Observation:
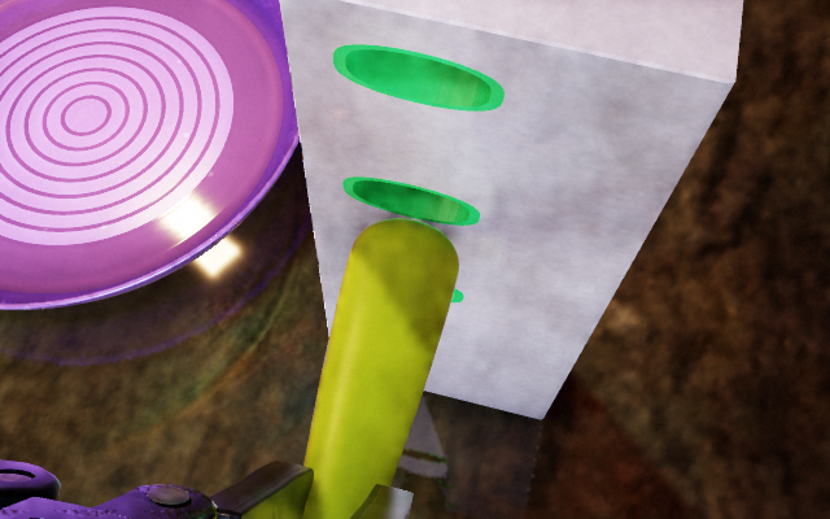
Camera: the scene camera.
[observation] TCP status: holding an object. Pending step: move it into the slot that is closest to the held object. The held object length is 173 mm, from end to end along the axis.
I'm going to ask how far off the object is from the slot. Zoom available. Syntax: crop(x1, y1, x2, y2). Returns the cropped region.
crop(200, 49, 670, 519)
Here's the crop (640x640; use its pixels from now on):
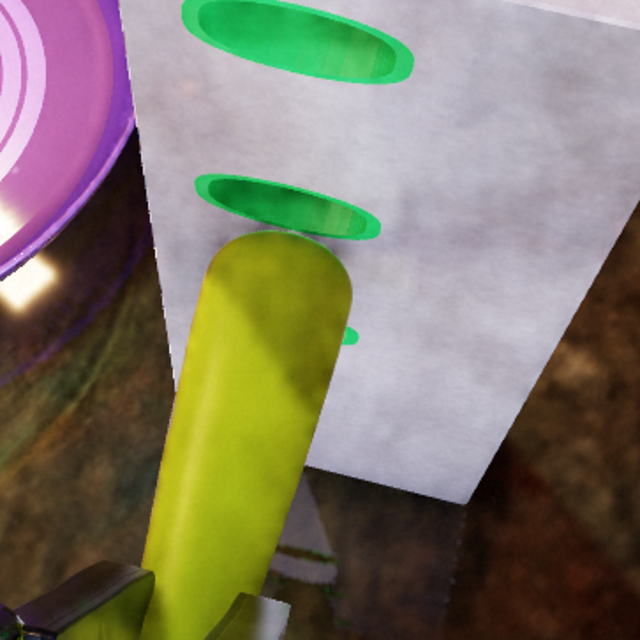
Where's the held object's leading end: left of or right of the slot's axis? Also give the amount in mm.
2.1 mm right
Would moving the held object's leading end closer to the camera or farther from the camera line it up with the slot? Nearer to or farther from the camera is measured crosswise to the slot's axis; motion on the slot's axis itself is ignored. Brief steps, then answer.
Leading end at (292, 236), slot at (287, 207)
Gap along the axis ≈ 1.1 mm
Pushed straight in, it lands at (294, 230)
Its miss has a component of 20.4 px farther from the camera
Scale that way ≈ 3.19 px/mm
Offset = 20.4 / 3.19 = 6.4 mm
So: closer
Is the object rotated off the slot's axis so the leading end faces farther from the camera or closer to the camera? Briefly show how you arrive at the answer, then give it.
If it were straight, the object would be seen about 61° from end-on
It's seen about 54° from end-on
Its rear end leans 61 - 54 = 7° closer to the camera, so its leading end points farther from the camera
So: farther
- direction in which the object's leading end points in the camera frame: [0.22, -0.81, 0.55]
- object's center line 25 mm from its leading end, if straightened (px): (251, 378)
